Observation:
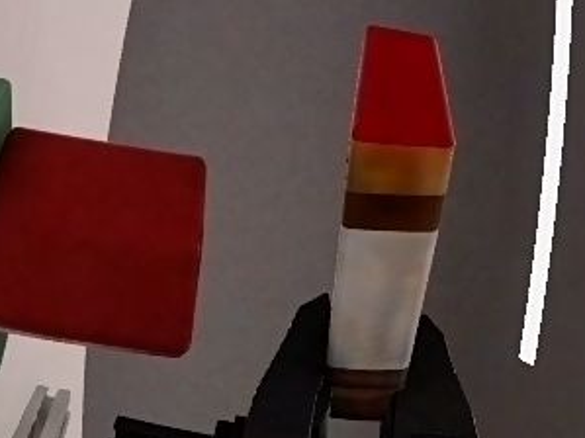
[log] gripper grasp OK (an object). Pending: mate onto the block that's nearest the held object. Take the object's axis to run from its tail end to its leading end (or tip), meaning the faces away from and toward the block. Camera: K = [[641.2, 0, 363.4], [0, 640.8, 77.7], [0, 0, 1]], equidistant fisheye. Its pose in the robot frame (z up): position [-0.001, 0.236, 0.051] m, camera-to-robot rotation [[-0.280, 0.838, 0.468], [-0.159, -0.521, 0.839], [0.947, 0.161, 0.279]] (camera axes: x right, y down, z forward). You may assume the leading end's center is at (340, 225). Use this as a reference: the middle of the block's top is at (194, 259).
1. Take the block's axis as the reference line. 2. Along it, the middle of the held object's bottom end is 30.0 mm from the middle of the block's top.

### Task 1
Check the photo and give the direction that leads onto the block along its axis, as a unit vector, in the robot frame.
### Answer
[0.00, 0.00, -1.00]
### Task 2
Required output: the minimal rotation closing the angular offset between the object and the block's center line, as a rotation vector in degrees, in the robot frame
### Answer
[-13, 11, 0]
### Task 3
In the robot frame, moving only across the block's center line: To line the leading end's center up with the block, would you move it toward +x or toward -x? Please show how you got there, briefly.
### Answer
Move toward the bottom of the picture ≈ 10.5 mm, along [0.70, -0.71, 0.00]
Move away from the viewer ≈ 0.8 mm, along [0.71, 0.70, 0.00]
x: 10.5 × 0.7 + 0.8 × 0.71 = 7.9 mm
Answer: +x
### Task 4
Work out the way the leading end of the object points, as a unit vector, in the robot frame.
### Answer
[0.18, 0.22, -0.96]
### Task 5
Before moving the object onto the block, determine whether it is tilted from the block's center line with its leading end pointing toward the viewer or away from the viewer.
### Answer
away
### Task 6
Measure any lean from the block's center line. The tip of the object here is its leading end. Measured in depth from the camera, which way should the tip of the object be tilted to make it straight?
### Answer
Toward the camera
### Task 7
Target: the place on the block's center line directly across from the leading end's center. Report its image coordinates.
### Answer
(335, 273)
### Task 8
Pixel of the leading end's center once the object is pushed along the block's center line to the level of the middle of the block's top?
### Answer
(200, 208)
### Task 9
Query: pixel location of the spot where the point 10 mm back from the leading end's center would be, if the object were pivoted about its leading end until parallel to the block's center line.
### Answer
(384, 229)
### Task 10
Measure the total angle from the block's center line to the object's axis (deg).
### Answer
16
